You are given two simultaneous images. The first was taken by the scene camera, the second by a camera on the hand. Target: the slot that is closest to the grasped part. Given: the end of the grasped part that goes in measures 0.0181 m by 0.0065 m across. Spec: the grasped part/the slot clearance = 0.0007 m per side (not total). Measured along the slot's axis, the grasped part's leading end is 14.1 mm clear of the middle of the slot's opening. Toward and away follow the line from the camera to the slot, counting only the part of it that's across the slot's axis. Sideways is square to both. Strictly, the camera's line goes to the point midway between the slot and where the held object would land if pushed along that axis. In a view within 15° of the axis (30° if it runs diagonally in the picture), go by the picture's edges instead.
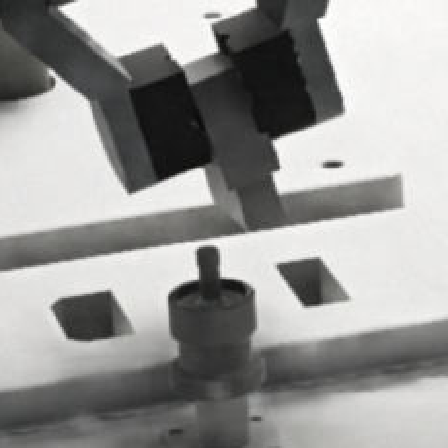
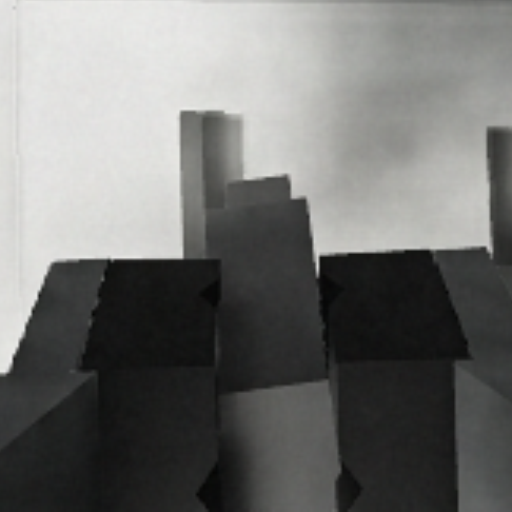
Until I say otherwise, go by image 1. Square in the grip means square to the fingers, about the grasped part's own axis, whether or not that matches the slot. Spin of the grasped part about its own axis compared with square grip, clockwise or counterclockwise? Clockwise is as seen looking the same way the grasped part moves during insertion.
Counterclockwise
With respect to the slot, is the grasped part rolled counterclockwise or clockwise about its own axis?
Counterclockwise
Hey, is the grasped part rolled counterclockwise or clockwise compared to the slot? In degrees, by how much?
Counterclockwise, 5.7°
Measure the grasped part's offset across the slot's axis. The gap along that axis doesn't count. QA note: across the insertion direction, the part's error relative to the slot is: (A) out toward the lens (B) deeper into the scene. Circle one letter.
A
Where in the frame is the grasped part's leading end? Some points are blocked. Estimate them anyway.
(249, 209)
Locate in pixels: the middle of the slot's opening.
(312, 281)
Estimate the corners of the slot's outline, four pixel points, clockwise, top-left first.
(273, 263), (319, 256), (351, 299), (304, 307)
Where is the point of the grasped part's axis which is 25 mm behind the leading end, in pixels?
(205, 71)
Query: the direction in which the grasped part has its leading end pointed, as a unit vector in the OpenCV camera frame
[0.29, 0.88, 0.37]
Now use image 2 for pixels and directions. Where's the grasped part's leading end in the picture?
(269, 268)
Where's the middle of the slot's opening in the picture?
(213, 200)
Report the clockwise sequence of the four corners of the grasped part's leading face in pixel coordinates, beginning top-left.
(225, 182), (288, 174), (313, 354), (250, 363)
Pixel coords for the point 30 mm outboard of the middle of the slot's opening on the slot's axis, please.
(126, 349)
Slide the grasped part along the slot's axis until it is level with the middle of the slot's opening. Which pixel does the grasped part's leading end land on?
(292, 207)
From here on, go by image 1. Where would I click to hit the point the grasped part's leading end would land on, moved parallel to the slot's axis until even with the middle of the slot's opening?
(255, 290)
